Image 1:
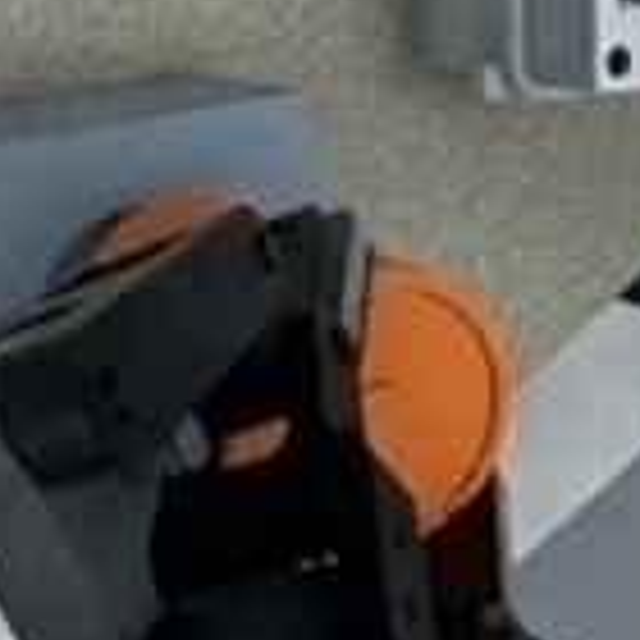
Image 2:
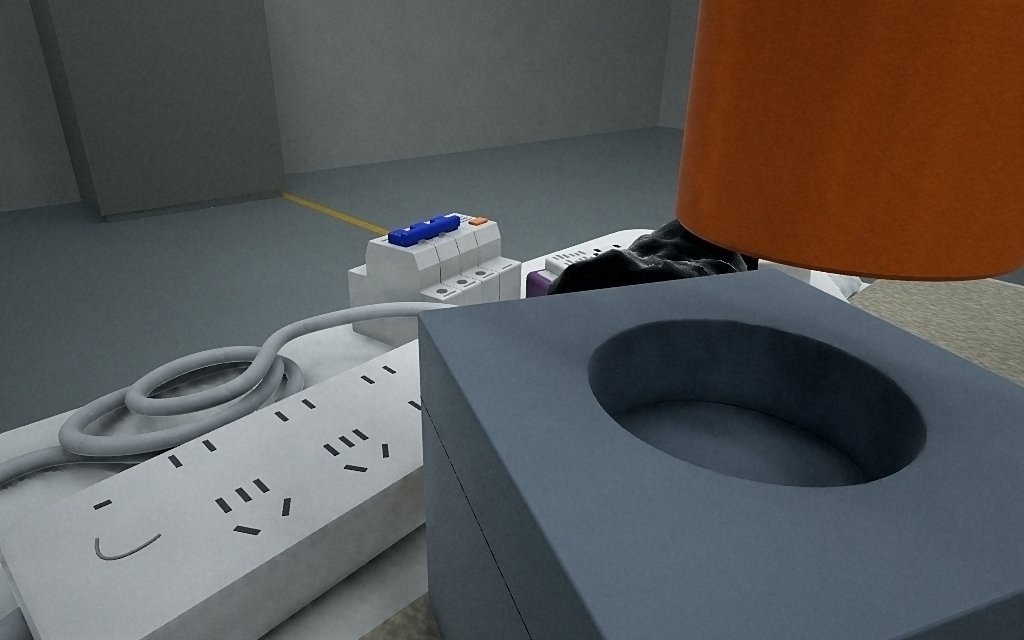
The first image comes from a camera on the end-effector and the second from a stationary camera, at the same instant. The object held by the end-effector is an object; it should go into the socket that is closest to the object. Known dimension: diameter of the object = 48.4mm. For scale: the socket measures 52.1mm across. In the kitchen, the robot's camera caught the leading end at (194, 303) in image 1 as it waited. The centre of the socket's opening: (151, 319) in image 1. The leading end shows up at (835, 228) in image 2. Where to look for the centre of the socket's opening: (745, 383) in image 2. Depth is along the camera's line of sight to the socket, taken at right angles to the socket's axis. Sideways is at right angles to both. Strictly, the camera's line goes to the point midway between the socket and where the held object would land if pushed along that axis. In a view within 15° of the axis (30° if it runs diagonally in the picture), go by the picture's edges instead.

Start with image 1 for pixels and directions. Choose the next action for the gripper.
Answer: Shift the object 9.9 mm down in the image. Then guide it straight in.
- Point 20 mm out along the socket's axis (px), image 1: (182, 341)
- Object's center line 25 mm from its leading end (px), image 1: (240, 333)
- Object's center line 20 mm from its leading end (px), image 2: (867, 89)
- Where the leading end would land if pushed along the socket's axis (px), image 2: (798, 379)
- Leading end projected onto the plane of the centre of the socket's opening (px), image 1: (151, 276)

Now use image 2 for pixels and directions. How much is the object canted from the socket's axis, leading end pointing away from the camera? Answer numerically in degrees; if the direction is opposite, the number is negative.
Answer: -1
